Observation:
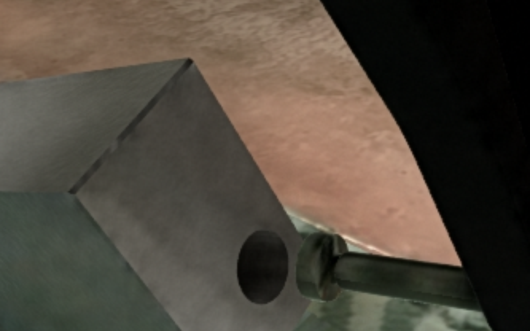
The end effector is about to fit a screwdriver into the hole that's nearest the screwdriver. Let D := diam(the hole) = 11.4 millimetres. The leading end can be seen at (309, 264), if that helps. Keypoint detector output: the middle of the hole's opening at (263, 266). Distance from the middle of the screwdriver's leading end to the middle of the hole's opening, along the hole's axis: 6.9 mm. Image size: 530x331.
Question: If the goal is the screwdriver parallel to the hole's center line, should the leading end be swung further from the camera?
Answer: yes

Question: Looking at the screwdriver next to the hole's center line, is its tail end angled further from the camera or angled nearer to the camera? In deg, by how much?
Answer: further, 9°

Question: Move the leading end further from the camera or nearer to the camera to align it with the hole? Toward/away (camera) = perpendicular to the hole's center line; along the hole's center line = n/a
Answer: nearer

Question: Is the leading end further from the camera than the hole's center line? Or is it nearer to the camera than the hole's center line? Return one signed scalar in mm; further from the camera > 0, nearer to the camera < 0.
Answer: 2

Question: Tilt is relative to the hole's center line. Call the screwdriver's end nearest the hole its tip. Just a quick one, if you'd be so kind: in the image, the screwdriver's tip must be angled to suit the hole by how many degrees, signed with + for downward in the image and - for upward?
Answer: +3°

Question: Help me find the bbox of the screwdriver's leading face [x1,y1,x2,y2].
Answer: [290, 231, 326, 298]

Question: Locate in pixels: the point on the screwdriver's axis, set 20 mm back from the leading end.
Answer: (435, 283)

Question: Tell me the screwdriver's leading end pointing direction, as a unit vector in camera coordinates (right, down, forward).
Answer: [-0.83, -0.12, 0.55]

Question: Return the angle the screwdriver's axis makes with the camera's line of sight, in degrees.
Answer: 59°

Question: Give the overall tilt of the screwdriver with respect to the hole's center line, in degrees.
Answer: 10°
